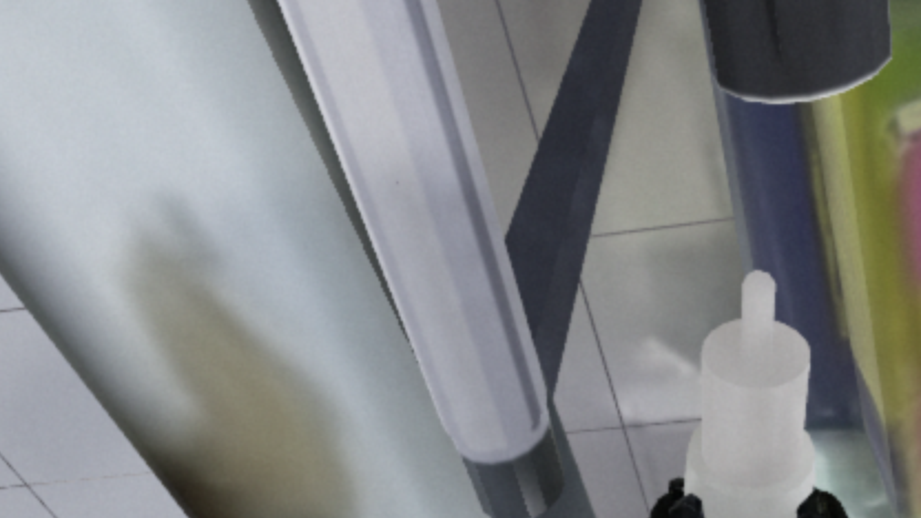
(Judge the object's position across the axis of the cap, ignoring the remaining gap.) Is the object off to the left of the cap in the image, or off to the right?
It's off to the left.
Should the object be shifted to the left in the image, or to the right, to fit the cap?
It should be shifted to the right.
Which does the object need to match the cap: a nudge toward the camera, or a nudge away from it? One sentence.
It needs a nudge away from the camera.
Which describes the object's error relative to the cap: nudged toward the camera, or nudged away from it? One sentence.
It's nudged toward the camera.
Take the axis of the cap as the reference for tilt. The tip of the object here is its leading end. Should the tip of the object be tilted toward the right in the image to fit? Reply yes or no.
no
